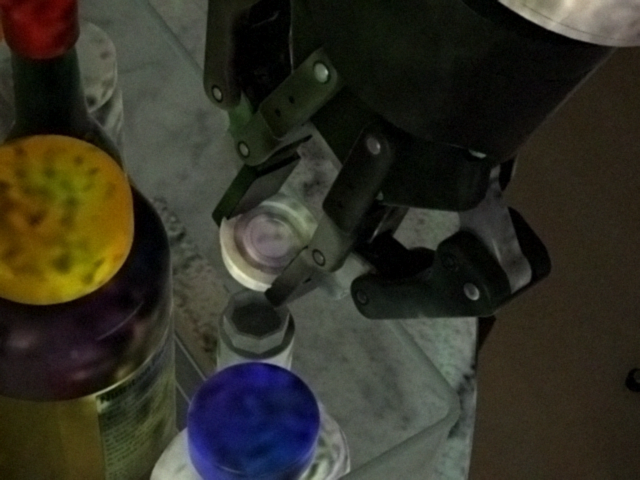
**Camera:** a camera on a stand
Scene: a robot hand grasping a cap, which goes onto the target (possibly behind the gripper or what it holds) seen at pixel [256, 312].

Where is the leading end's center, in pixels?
(261, 253)
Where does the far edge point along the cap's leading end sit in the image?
(266, 216)
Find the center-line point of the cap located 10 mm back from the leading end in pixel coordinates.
(270, 241)
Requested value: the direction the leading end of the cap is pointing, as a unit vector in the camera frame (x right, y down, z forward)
[-0.31, 0.41, 0.86]
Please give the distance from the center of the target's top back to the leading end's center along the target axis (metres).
0.036 m
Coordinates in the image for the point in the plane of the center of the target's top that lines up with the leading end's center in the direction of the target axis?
(257, 309)
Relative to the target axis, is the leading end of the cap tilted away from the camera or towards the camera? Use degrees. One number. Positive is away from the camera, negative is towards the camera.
9.6
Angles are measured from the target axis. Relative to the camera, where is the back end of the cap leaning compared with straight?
Toward the camera
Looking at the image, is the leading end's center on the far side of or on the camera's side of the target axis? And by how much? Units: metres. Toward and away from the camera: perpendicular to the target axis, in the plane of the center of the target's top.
far side, 0.001 m
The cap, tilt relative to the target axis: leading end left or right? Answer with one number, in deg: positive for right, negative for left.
-13.8
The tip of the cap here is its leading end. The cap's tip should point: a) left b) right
b
